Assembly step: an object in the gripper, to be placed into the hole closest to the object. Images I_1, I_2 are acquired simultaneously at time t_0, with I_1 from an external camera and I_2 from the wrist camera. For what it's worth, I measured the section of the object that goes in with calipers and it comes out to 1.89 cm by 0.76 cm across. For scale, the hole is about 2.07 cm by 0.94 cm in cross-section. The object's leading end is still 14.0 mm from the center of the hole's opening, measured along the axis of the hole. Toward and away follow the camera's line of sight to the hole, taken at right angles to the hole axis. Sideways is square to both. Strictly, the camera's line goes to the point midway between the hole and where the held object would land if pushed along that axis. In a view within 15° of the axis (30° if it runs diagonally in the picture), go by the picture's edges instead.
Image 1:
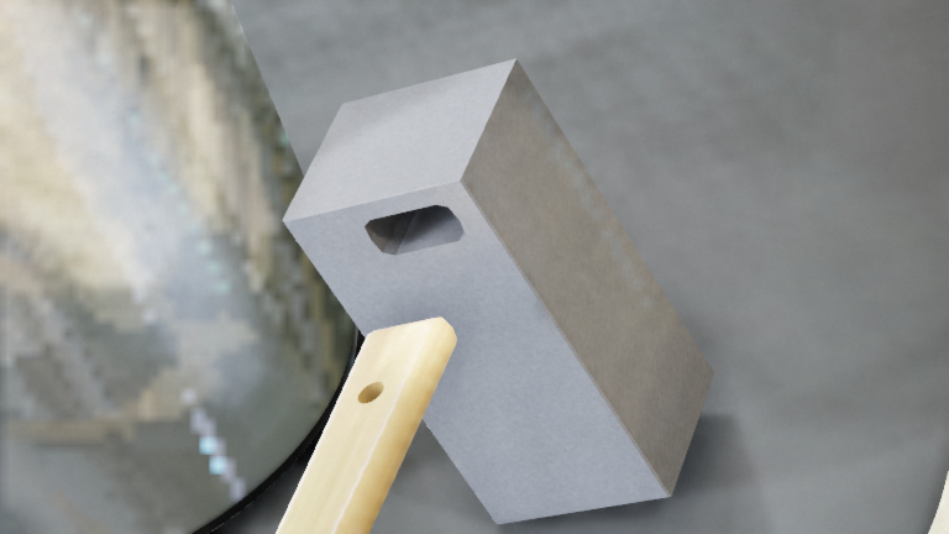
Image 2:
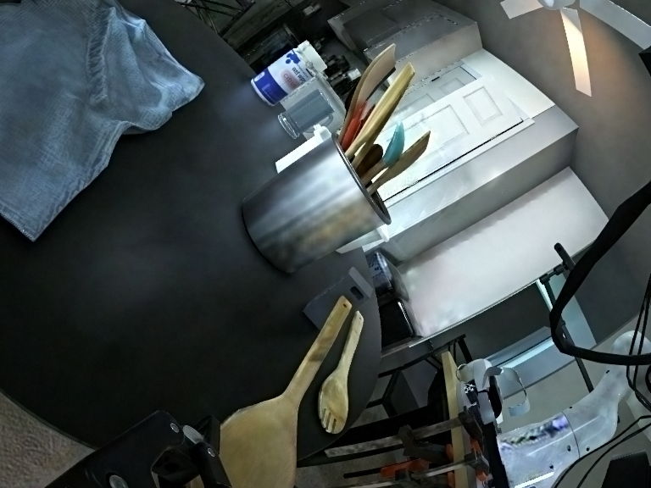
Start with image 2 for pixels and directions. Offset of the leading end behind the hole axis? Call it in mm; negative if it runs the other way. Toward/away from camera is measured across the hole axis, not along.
11

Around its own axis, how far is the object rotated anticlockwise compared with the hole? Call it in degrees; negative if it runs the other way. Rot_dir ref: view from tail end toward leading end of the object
0

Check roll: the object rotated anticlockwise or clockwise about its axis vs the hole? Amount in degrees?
0°

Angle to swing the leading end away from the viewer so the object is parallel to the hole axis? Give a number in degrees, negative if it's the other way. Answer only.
-1

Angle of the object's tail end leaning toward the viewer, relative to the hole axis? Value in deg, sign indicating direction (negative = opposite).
1

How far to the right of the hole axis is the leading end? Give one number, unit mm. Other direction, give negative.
-8

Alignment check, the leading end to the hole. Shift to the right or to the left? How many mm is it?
8 mm right
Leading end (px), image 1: (414, 332)
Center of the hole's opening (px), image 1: (414, 230)
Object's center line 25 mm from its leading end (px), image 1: (371, 424)
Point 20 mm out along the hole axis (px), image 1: (381, 301)
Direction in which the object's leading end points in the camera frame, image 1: [0.31, -0.67, 0.68]
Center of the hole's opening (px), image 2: (356, 293)
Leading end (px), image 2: (346, 301)
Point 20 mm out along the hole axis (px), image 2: (354, 298)
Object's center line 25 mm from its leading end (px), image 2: (342, 309)
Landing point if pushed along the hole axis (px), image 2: (348, 297)
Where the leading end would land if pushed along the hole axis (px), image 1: (437, 282)

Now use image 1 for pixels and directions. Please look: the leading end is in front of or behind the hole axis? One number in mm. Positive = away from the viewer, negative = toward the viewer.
11
